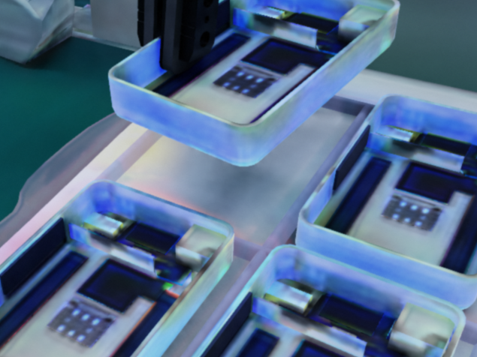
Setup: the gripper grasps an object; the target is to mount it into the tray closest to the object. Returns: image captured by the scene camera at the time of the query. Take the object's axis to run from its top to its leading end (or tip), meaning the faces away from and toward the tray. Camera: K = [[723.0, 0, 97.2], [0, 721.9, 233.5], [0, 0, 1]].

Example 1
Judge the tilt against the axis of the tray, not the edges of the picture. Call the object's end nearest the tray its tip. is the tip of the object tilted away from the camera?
yes
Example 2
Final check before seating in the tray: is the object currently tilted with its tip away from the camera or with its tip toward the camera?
It is tilted with its tip 1.7° away from the camera.
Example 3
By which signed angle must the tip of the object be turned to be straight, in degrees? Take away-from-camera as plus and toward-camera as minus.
-1.7°
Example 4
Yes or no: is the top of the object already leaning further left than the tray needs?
yes
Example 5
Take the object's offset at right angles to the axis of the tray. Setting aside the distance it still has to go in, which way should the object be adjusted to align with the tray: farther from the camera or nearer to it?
Farther
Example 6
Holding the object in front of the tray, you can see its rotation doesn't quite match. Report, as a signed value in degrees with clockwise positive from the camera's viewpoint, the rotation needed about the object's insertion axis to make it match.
-9.0 degrees
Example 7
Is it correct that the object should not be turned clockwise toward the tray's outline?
Yes
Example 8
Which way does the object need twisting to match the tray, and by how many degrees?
Counterclockwise, 9.0°
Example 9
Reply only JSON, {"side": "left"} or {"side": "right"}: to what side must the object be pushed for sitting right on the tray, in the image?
{"side": "left"}
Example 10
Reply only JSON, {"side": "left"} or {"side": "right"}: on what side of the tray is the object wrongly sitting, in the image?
{"side": "right"}
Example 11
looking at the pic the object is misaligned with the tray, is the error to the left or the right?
to the right
